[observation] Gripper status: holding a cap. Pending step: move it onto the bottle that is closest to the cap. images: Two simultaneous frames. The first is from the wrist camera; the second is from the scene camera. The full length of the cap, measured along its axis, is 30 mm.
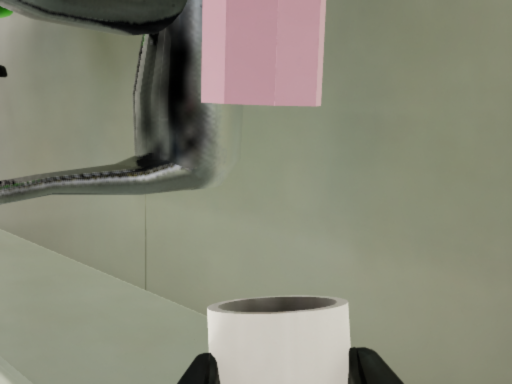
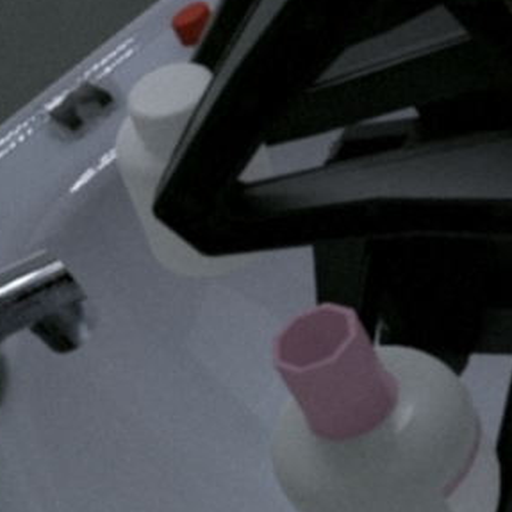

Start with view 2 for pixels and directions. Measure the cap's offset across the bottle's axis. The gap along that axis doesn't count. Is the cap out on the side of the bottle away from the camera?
No

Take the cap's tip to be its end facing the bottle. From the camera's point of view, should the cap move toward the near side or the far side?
Toward the far side.

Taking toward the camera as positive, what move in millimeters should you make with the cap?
-1.2 mm

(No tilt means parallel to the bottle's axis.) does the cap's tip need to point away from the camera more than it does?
no

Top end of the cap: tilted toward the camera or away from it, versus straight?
Toward

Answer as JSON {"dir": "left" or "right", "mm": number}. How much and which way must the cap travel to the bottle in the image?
{"dir": "right", "mm": 5.1}

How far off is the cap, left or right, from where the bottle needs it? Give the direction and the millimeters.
5.1 mm left

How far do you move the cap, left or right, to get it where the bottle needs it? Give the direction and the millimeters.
5.1 mm right

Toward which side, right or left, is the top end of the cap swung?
right

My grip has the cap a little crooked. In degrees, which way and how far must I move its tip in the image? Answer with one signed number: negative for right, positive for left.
-9°

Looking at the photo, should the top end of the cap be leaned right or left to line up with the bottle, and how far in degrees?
Left, 9°
